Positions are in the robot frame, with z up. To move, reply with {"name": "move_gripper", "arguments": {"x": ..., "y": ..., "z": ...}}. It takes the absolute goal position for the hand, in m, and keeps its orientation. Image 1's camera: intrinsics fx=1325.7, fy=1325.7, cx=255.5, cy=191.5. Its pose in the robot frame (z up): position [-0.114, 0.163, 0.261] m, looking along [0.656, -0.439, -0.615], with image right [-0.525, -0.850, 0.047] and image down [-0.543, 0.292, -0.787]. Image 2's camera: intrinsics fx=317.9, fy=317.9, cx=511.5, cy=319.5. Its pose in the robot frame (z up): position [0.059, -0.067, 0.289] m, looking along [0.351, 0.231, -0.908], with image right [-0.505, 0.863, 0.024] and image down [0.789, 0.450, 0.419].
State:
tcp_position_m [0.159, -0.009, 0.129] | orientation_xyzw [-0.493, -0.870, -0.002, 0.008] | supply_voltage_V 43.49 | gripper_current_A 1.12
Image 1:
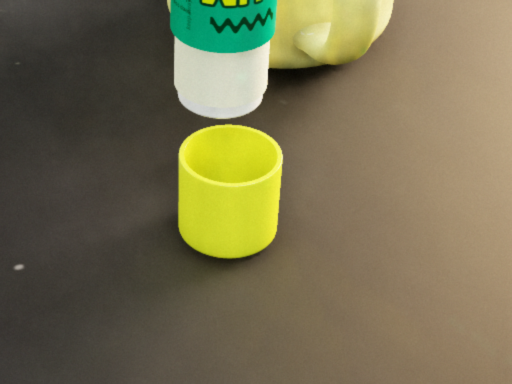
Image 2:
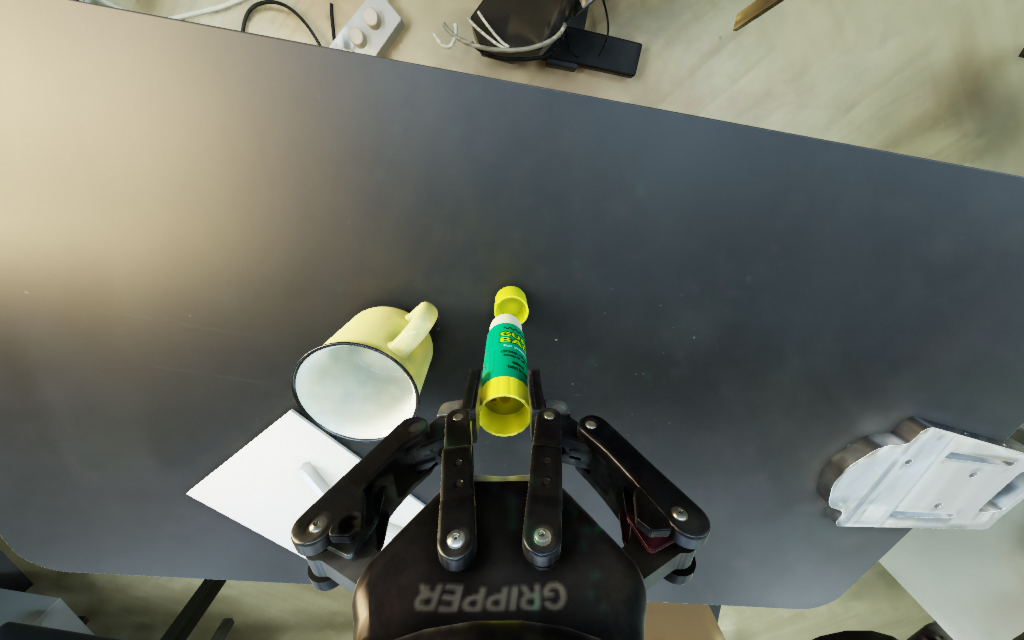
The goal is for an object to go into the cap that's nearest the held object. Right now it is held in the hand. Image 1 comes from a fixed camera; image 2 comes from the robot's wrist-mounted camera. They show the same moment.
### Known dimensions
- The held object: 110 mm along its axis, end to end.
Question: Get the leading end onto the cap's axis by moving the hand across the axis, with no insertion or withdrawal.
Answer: {"name": "move_gripper", "arguments": {"x": 0.151, "y": -0.008, "z": 0.129}}
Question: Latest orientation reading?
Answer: [-0.493, -0.870, -0.002, 0.008]
